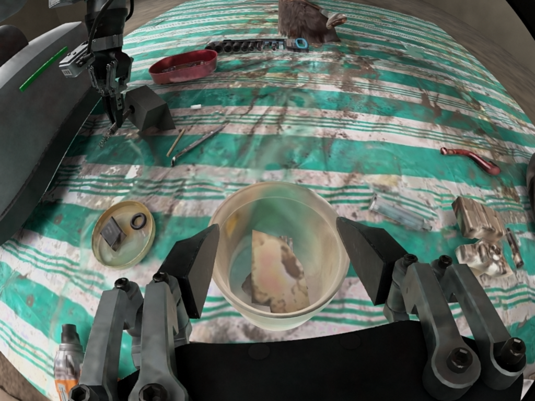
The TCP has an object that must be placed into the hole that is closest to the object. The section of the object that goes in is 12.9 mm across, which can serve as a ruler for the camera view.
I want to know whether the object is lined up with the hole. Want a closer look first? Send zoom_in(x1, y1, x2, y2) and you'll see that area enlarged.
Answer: zoom_in(80, 70, 180, 170)
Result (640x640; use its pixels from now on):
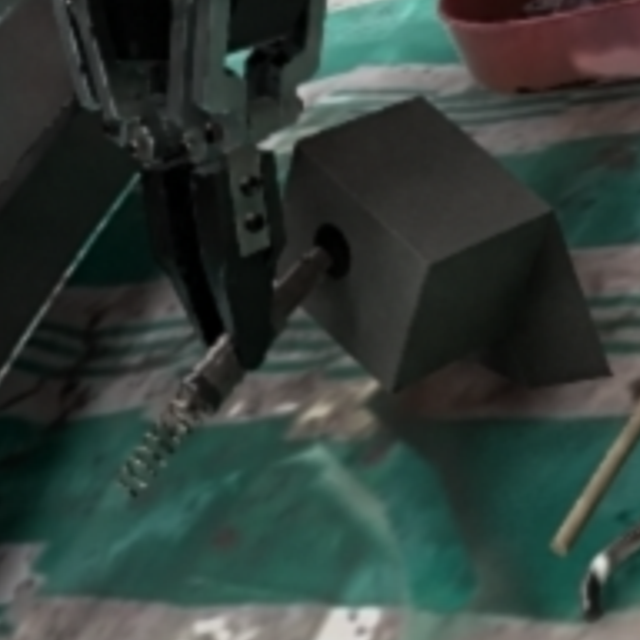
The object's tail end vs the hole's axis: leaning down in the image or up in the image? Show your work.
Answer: Leading end at (323, 255)
50 mm back along its center line: (210, 383)
If it were straight, that would be at (184, 321)
The difference has a component of 67.4 px down in the image
At about 3.62 px/mm, that's 67.4 / 3.62 = 18.6 mm
Its tail end leans asin(18.6 / 50) = 22° that way, so its leading end points up in the image
Final answer: down
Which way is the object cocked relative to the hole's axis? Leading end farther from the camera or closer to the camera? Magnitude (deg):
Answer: 9 deg closer
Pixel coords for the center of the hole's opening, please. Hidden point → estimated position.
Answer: (332, 251)
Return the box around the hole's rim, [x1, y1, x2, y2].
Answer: [314, 223, 351, 279]
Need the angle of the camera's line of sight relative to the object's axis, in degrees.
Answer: 66
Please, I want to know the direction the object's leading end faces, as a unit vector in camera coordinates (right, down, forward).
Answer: [0.39, -0.82, 0.41]
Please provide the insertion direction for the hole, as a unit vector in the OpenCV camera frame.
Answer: [0.38, -0.56, 0.73]
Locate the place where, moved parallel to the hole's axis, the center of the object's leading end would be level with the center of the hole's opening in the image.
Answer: (331, 251)
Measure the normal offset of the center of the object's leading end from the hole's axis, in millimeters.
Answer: 0.4
